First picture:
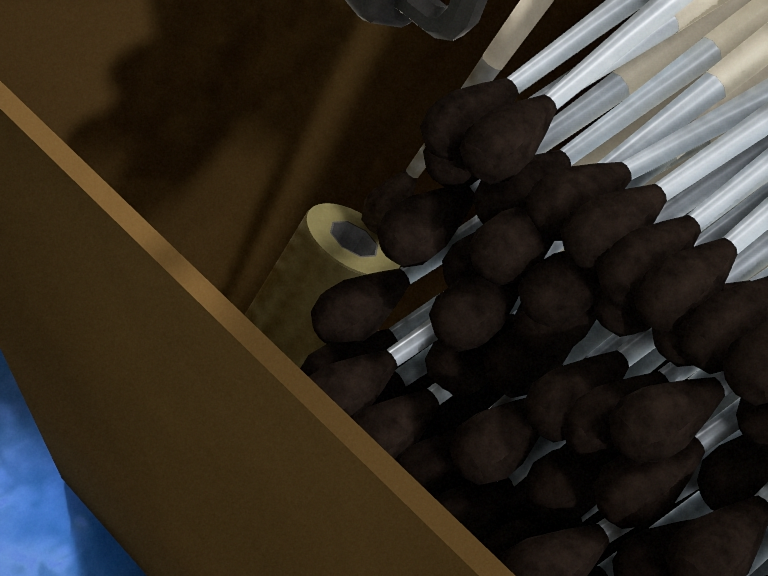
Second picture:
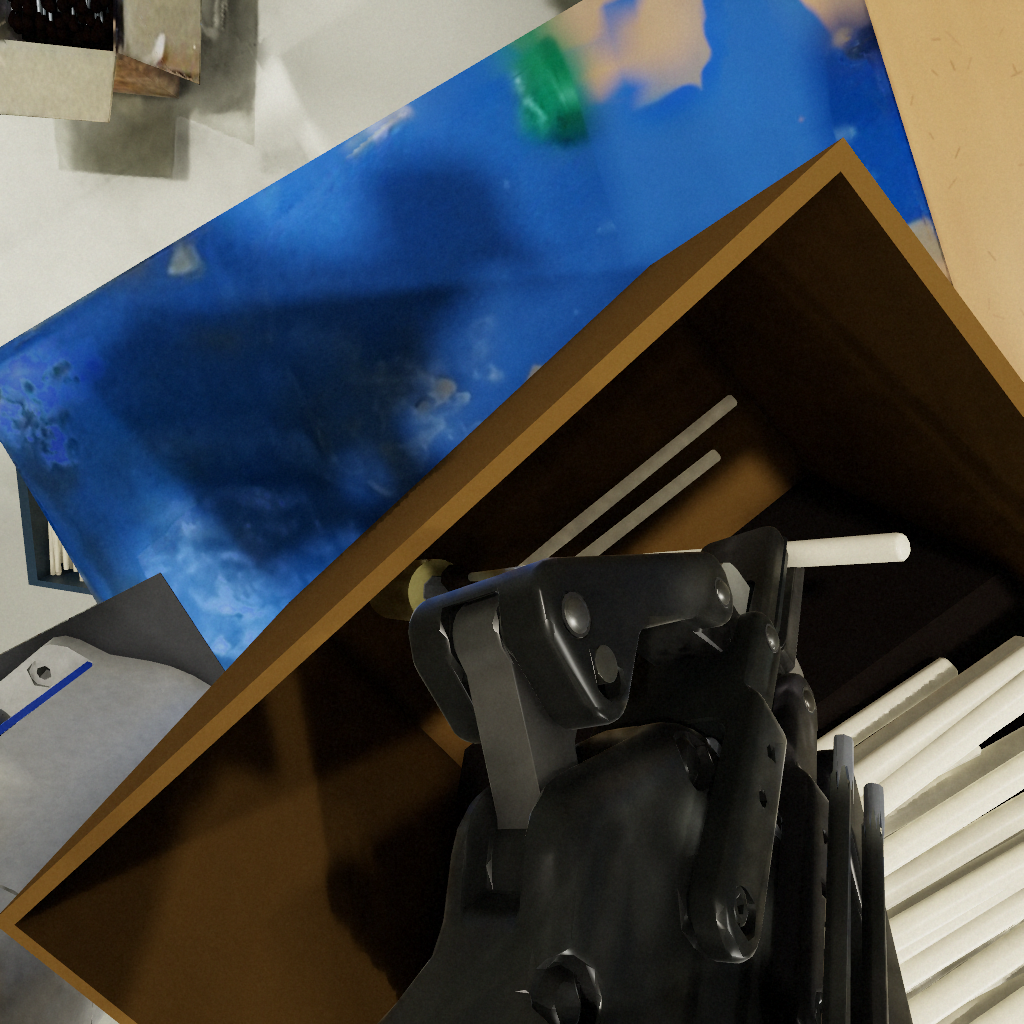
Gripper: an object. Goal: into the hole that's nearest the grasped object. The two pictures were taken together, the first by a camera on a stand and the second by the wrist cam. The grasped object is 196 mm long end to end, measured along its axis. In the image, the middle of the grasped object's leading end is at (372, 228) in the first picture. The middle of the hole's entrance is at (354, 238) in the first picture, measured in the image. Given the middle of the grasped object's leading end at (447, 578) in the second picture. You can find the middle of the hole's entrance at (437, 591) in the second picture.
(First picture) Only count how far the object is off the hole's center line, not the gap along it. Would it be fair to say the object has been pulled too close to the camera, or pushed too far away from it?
pushed
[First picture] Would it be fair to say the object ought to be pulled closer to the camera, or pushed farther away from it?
pulled
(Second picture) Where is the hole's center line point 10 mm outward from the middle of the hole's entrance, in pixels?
(447, 591)
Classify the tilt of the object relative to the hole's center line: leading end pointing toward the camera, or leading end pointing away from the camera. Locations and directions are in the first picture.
Toward
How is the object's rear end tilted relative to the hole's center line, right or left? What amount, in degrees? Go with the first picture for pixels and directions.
Right, 3°
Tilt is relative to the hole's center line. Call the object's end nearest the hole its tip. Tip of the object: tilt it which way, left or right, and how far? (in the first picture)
3° to the right
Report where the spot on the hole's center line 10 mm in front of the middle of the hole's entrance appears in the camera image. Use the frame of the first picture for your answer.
(371, 211)
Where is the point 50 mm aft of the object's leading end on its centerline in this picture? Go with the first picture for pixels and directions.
(474, 86)
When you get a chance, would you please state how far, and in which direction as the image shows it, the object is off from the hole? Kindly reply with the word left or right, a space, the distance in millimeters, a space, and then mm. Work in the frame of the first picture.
right 3 mm
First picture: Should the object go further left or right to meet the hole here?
left
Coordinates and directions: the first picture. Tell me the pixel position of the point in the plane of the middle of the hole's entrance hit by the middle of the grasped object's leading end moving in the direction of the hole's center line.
(368, 234)
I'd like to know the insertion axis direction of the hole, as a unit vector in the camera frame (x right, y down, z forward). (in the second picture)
[-0.53, 0.08, 0.84]
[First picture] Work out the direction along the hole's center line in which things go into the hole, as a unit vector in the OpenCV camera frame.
[-0.47, 0.72, 0.51]
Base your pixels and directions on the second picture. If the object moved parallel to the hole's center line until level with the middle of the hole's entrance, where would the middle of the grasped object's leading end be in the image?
(445, 578)
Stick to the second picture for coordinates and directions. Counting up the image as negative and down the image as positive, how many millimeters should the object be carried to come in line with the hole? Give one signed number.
+6 mm
